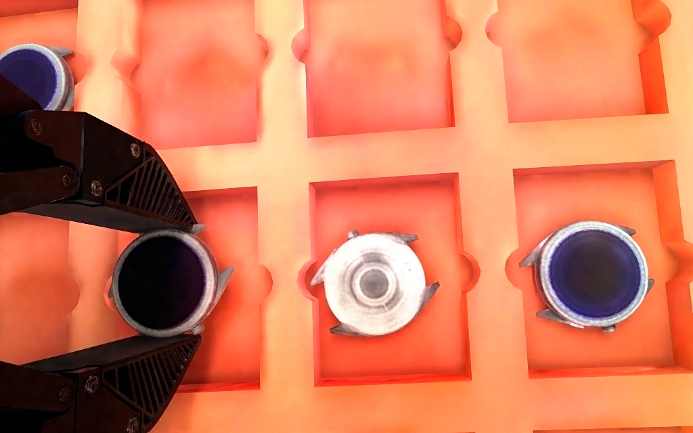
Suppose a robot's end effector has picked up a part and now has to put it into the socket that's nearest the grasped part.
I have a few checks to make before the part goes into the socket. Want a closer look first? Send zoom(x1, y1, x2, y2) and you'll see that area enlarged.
zoom(0, 43, 390, 433)
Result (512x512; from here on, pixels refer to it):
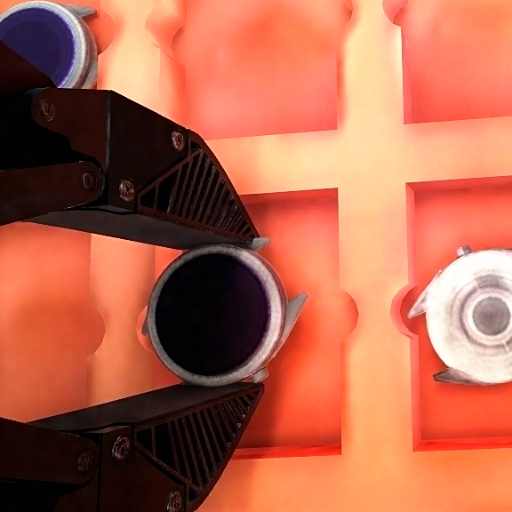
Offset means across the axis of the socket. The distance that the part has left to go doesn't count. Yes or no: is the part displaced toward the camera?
No
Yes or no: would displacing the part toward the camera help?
Yes
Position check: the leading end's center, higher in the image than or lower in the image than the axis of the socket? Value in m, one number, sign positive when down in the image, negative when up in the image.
-0.0034
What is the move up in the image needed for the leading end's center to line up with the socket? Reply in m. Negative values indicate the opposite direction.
-0.0034
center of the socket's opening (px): [246, 323]
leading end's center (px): [227, 313]
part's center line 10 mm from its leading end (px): [212, 313]
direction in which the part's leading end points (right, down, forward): [0.09, 0.13, 0.99]
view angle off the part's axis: 25°
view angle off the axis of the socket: 24°
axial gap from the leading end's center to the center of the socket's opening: 0.0016 m
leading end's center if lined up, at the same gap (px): [243, 323]
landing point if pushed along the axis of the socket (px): [230, 313]
